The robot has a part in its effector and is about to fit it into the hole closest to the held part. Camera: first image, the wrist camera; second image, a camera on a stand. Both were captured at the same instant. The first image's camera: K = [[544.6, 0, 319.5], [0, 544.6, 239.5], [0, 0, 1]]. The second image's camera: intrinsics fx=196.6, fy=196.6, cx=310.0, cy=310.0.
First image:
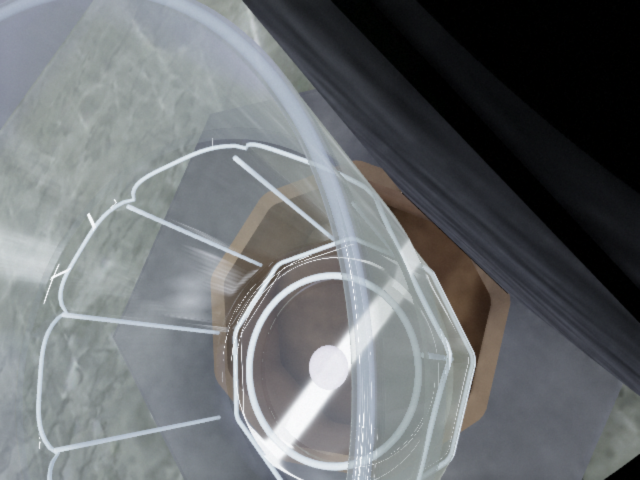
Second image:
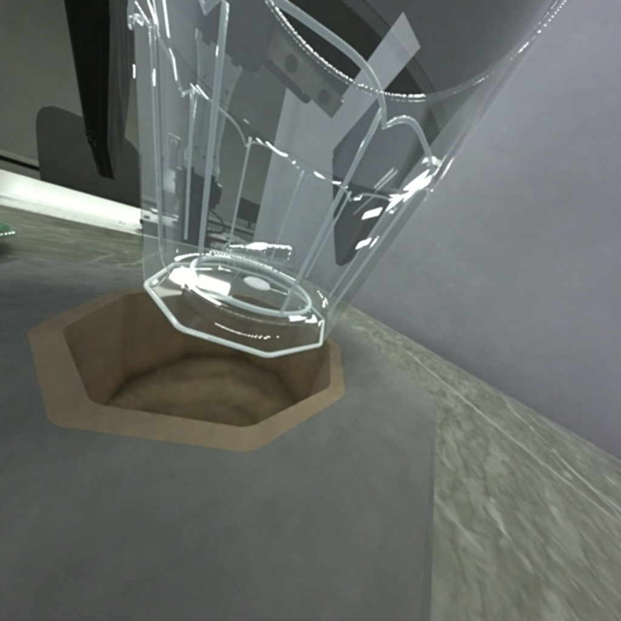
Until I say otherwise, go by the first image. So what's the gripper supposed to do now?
Tilt the part's rear end 4° toward the bottom of the picture and 6° toward the viewer, pivoting on its leading end. Move the part 13.0 mm toward the top of the picture. Then guide it straight in.
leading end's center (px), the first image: (341,367)
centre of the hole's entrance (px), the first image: (344,313)
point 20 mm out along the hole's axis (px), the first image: (318,311)
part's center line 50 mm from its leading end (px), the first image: (219,369)
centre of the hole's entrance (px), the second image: (232,329)
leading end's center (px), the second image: (251,301)
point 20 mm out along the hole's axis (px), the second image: (245,271)
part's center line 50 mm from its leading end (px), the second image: (300,156)
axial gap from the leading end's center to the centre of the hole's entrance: 6.4 mm
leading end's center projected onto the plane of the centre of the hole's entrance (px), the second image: (247,316)
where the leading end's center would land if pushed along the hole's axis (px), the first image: (349,365)
